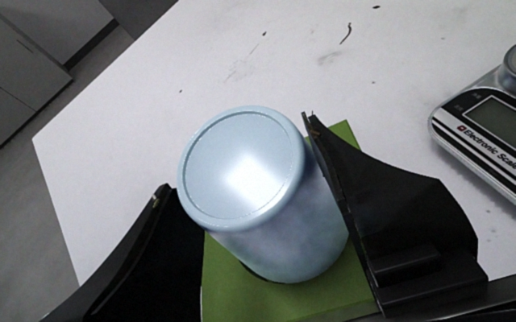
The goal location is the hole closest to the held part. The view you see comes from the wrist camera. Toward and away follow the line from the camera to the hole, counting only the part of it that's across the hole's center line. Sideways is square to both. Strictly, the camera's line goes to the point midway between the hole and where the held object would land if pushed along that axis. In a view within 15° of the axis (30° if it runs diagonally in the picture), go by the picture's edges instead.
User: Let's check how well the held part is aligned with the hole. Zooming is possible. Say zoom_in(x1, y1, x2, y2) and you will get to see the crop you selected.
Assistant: zoom_in(160, 72, 410, 322)
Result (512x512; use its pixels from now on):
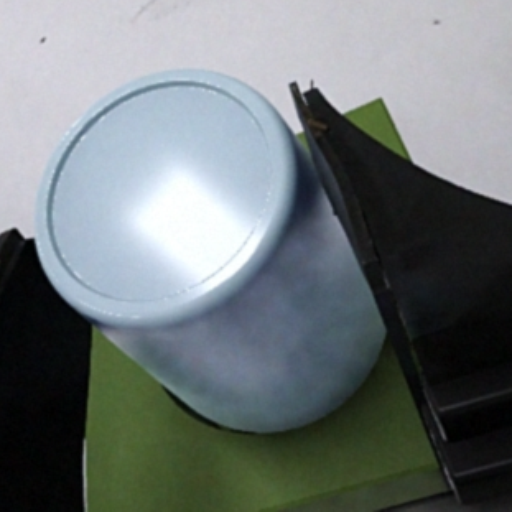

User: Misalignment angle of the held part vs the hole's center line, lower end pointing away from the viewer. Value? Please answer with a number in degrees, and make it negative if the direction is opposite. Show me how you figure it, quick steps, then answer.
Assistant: Lower end at (260,298)
50 mm back along its center line: (206,239)
If it were straight, that would be at (183,217)
The difference has a component of 29.3 px toward the viewer
At about 3.13 px/mm, that's 29.3 / 3.13 = 9.4 mm
Its back end leans asin(9.4 / 50) = 11° that way, so its lower end points away from the viewer
=> 11

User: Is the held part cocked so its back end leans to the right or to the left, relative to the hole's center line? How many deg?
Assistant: 0°

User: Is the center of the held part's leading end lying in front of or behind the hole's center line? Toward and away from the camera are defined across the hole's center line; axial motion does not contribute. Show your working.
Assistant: Lower end at (260,298), hole at (256,299)
Gap along the axis ≈ 7.3 mm
Pushed straight in, it lands at (269,307)
Its miss has a component of 15.7 px toward the viewer
Scale that way ≈ 2.75 px/mm
Offset = 15.7 / 2.75 = 5.7 mm
=> In front

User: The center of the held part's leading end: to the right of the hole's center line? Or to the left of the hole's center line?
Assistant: Right

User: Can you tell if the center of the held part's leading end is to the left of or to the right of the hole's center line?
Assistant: Right
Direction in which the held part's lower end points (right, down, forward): [0.34, 0.43, 0.84]
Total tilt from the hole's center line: 11°
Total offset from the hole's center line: 5.8 mm
